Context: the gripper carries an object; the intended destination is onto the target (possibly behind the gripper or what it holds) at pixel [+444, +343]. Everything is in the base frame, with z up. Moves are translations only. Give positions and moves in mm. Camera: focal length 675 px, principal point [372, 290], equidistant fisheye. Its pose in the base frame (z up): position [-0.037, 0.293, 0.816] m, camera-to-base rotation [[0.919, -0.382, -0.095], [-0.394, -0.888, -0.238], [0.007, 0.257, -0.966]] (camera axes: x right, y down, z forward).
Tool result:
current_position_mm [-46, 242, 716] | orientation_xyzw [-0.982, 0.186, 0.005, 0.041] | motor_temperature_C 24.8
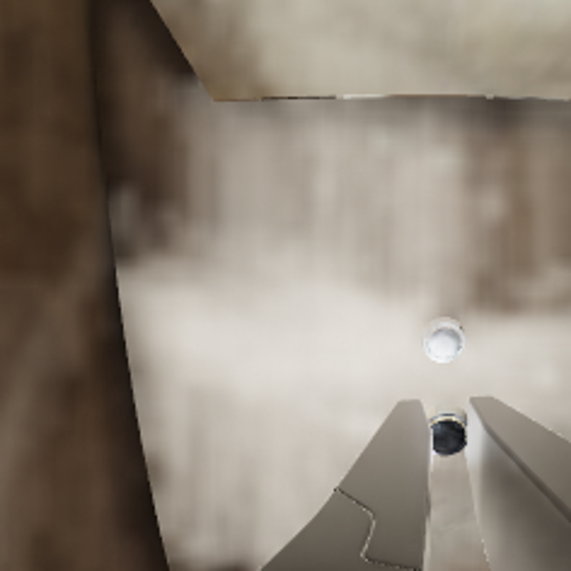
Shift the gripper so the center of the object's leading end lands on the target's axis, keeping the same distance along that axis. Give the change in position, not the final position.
[5, 4, 0]
